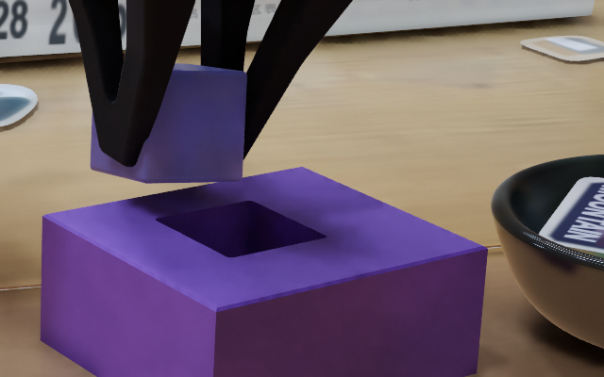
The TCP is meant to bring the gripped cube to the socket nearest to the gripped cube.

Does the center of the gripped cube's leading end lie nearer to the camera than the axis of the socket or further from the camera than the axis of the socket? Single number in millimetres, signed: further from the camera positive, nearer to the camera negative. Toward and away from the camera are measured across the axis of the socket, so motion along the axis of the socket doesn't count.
21

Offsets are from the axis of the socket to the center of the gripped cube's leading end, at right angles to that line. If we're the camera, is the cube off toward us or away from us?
away from us

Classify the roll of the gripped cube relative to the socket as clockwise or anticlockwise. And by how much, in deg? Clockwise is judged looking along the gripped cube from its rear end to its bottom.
6° clockwise

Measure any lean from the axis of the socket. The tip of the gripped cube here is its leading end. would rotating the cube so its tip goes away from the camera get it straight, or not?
yes

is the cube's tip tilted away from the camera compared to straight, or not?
no
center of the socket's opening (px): [240, 228]
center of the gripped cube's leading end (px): [165, 176]
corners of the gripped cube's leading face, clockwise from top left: [88, 170], [184, 168], [244, 182], [144, 184]
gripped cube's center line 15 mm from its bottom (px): [167, 116]
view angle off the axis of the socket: 71°
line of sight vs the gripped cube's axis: 84°
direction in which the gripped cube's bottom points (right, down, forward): [-0.05, 0.99, 0.11]
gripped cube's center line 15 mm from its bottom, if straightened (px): [167, 118]
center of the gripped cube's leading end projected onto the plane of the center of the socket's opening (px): [164, 196]
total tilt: 12°
